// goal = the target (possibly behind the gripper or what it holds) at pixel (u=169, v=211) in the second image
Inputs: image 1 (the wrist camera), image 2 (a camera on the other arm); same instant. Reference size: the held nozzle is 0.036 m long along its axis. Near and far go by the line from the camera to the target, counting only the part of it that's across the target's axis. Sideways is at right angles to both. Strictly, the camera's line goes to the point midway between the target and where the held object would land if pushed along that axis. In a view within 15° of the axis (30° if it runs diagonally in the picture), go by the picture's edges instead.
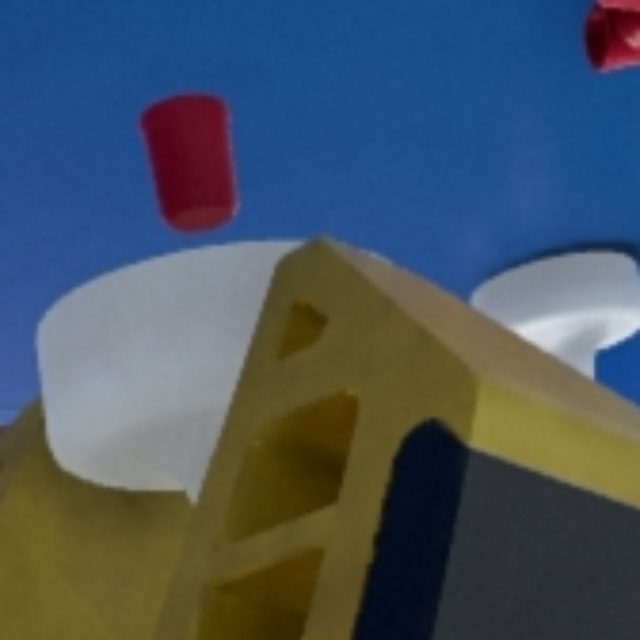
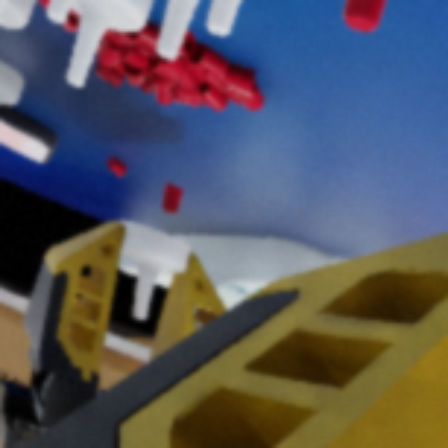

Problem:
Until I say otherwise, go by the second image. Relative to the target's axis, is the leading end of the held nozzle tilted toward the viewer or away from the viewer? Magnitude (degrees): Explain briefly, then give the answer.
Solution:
If it were straight, the held nozzle would be seen about 82° from end-on
It's seen about 83° from end-on
Its back end leans 83 - 82 = 1° away from the viewer, so its leading end points toward the viewer
Answer: Toward, 1 degree
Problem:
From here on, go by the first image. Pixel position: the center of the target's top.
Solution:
(201, 220)
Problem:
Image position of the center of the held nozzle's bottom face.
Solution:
(221, 315)
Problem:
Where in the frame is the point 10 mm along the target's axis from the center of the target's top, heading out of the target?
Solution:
(217, 324)
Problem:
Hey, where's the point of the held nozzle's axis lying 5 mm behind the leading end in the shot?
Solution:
(229, 370)
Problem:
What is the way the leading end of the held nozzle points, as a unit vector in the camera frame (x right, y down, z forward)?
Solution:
[-0.13, -0.95, 0.30]
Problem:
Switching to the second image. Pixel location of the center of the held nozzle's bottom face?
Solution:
(155, 234)
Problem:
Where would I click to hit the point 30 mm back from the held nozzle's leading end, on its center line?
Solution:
(141, 304)
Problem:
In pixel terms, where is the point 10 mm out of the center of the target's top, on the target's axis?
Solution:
(164, 234)
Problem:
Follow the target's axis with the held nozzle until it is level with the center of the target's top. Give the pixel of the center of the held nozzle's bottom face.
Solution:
(160, 209)
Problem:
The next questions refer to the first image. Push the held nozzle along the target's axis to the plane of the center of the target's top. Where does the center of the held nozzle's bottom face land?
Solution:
(203, 200)
